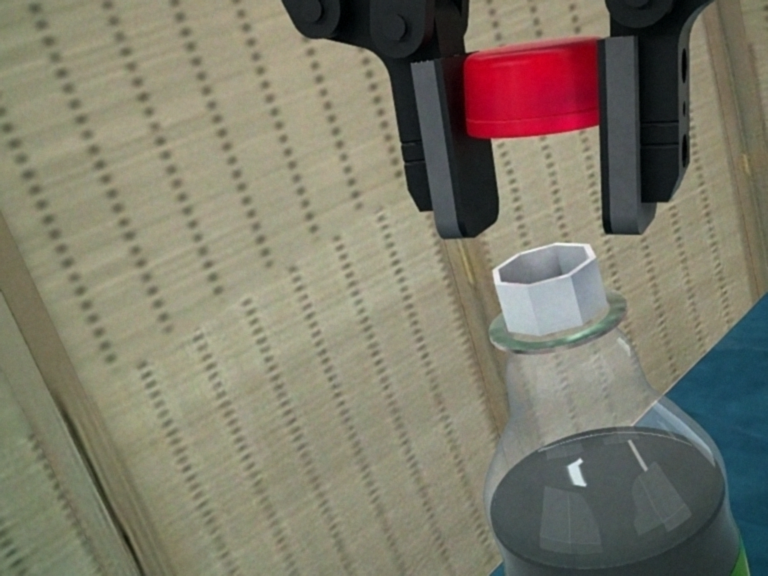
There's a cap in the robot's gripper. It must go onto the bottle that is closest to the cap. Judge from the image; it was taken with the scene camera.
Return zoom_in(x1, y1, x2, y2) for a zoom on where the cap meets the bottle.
zoom_in(398, 0, 768, 370)
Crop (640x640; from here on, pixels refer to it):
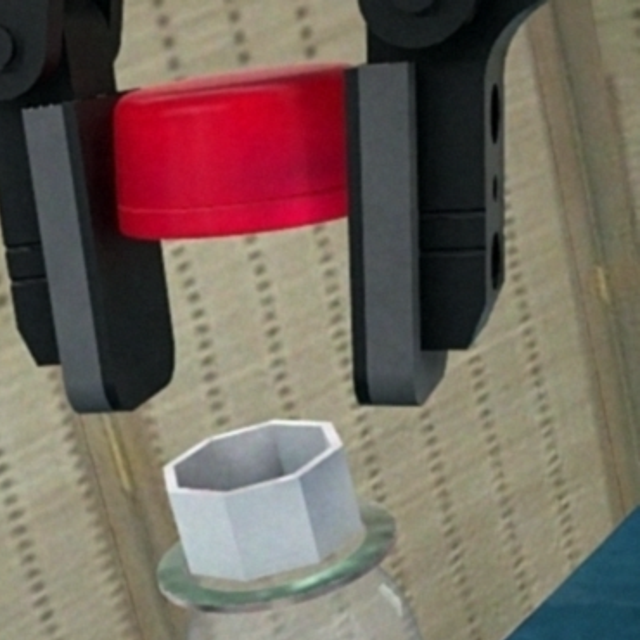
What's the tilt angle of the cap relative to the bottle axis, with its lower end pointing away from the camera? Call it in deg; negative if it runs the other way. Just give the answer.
-4.2
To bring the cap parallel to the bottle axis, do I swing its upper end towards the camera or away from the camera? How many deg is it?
4.2 degrees towards
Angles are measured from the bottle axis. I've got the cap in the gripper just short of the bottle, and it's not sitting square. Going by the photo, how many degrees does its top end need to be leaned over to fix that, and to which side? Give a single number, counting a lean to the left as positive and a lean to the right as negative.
8.9°
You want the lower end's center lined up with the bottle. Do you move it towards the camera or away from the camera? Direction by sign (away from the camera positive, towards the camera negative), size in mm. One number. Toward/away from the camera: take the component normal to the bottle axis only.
11.9
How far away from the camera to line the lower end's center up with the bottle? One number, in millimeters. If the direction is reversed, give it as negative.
11.9
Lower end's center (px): (248, 216)
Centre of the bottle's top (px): (250, 456)
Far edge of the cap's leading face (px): (241, 201)
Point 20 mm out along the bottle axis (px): (213, 317)
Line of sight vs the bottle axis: 69.6 degrees
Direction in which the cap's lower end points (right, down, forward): [0.14, 0.95, 0.28]
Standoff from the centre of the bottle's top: 34.1 mm
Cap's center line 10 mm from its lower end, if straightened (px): (228, 134)
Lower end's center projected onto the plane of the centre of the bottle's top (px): (313, 474)
